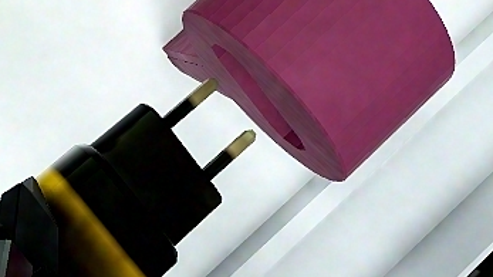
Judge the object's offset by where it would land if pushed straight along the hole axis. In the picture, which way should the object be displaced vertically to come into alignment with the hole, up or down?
Down
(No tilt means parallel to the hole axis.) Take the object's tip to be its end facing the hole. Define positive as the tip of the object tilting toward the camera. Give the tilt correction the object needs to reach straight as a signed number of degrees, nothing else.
7
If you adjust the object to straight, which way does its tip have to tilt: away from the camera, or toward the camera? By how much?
Toward the camera, 7 degrees
